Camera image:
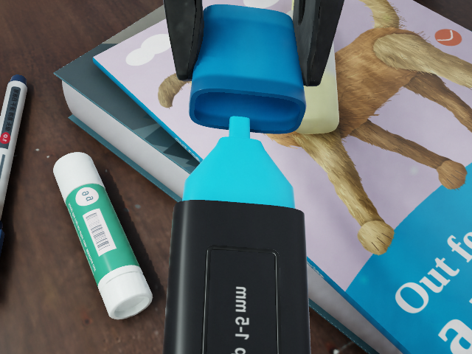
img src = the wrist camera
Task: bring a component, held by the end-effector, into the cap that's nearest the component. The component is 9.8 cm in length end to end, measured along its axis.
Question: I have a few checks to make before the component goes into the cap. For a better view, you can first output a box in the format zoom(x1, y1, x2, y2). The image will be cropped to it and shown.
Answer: zoom(90, 30, 330, 270)
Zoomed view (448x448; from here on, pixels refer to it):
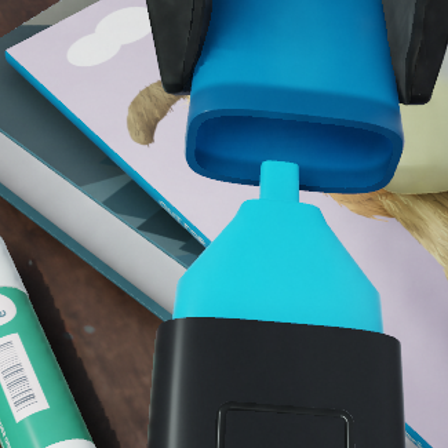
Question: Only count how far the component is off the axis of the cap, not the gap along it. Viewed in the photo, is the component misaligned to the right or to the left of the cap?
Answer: Left
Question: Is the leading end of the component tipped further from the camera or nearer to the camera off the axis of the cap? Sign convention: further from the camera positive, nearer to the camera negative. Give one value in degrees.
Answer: -7.5
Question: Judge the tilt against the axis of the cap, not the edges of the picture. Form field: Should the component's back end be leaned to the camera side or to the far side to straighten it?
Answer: The back end should be leaned 7.5° to the camera side.
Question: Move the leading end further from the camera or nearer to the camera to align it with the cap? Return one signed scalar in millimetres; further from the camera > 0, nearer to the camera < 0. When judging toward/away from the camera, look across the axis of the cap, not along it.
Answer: -0.7
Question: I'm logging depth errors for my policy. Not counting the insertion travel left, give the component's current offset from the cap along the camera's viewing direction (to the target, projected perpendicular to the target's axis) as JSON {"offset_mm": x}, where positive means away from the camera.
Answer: {"offset_mm": 0.7}
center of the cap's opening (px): (293, 153)
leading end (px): (279, 161)
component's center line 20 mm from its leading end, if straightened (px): (278, 293)
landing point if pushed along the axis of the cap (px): (279, 157)
